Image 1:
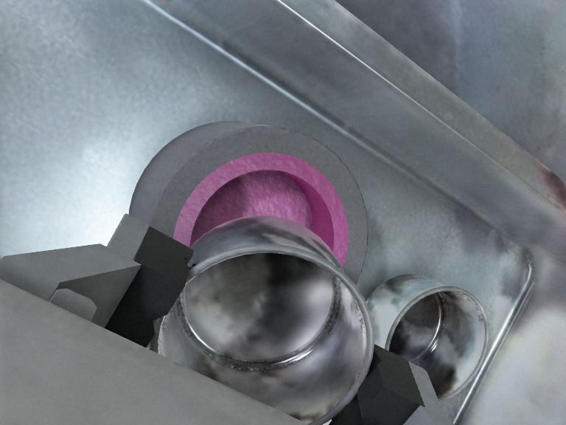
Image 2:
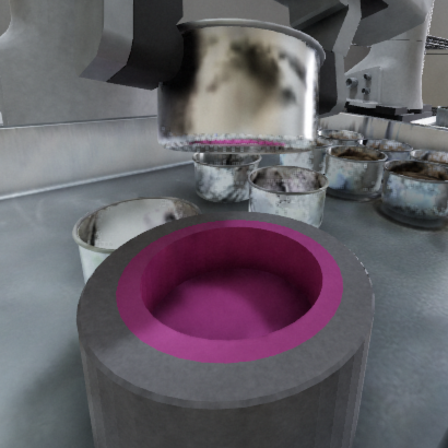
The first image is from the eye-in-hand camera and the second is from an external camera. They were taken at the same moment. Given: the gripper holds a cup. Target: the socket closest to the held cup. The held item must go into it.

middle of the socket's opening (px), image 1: [265, 246]
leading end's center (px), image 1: [259, 294]
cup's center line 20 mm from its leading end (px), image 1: [263, 339]
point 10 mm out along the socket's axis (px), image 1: [278, 255]
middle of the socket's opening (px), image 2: [234, 268]
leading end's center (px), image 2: [239, 150]
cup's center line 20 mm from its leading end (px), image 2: [240, 72]
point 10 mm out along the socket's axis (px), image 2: [235, 231]
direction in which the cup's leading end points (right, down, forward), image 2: [-0.01, 1.00, -0.05]
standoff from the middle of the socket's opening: 26.4 mm
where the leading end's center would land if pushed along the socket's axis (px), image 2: [237, 243]
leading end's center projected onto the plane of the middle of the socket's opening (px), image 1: [226, 263]

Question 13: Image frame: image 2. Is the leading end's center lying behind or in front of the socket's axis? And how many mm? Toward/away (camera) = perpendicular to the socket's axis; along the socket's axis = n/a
behind, 11.7 mm

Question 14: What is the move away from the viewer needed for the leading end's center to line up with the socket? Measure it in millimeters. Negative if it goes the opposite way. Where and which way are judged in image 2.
-11.7

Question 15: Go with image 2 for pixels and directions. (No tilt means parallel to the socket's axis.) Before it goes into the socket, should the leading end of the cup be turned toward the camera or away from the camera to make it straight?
away

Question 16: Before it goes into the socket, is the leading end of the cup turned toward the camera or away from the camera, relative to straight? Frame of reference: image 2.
toward

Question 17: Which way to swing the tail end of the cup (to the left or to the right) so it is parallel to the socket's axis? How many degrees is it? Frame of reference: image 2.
0 degrees
